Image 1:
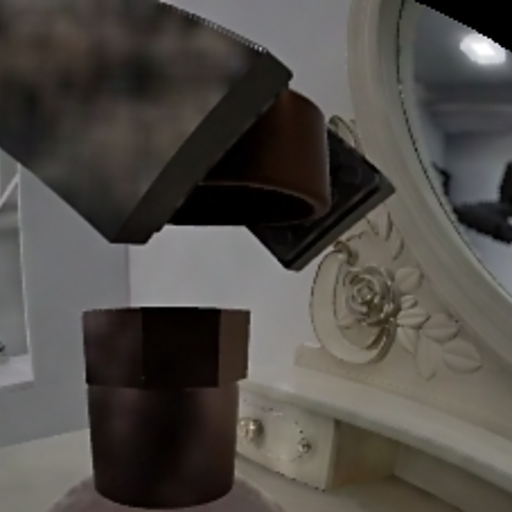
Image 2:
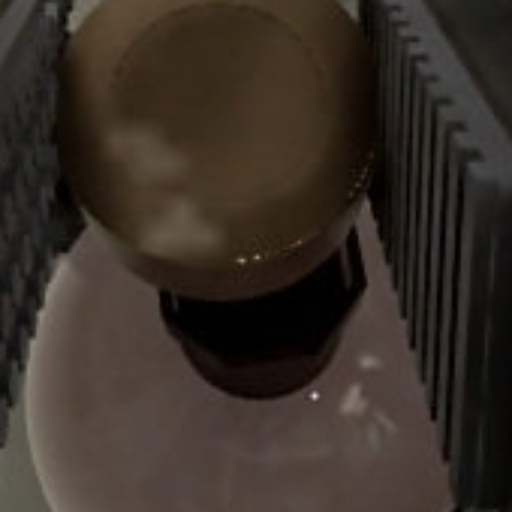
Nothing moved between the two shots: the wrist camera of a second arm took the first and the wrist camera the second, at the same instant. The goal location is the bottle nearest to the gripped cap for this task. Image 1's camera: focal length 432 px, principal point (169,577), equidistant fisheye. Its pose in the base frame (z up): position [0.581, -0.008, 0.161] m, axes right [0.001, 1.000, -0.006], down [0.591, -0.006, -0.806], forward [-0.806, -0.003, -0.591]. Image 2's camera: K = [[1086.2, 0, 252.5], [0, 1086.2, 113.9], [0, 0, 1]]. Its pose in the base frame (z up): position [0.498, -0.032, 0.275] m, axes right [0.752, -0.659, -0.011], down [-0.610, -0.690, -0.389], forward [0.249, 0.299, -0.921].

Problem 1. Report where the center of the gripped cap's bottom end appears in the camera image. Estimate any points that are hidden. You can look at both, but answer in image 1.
(217,209)
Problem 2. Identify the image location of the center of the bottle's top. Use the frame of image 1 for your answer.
(162,306)
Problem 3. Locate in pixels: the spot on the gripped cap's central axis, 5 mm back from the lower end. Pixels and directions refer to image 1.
(215,176)
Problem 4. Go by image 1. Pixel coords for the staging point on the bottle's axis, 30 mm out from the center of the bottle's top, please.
(160,114)
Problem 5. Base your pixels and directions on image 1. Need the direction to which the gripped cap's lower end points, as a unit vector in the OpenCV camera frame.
[0.04, 0.81, 0.58]
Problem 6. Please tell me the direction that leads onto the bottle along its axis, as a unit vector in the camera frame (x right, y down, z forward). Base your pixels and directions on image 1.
[0.01, 0.81, 0.59]
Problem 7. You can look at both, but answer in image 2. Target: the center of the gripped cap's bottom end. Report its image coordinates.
(222,155)
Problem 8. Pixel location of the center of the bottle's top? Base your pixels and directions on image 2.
(259,258)
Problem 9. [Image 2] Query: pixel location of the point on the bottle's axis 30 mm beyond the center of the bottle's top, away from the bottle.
(257,161)
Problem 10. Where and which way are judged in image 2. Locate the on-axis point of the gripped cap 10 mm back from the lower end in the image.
(219,119)
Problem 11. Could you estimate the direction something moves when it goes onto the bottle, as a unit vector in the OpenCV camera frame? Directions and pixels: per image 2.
[0.01, 0.39, 0.92]
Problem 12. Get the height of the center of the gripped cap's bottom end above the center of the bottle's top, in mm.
14.3
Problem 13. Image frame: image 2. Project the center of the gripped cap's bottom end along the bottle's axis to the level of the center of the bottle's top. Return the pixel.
(227,201)
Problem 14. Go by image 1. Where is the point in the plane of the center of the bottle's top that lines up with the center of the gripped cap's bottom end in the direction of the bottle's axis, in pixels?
(216,307)
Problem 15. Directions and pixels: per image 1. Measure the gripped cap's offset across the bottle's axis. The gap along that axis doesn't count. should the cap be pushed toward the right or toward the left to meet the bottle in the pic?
toward the left
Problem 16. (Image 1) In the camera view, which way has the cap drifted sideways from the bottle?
To the right
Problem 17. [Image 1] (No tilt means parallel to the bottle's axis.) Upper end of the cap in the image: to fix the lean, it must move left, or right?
right
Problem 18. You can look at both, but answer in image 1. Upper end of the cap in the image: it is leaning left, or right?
left
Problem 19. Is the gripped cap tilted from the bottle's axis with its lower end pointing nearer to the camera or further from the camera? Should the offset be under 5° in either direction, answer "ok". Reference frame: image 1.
ok
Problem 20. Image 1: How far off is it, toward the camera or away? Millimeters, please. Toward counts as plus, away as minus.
+1.3 mm
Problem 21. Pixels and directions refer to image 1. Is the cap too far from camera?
No
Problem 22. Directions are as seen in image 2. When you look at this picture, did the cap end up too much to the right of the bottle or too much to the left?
left
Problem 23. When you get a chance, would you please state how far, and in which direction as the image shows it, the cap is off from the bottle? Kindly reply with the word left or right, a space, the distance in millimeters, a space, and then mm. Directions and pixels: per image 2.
left 3.1 mm
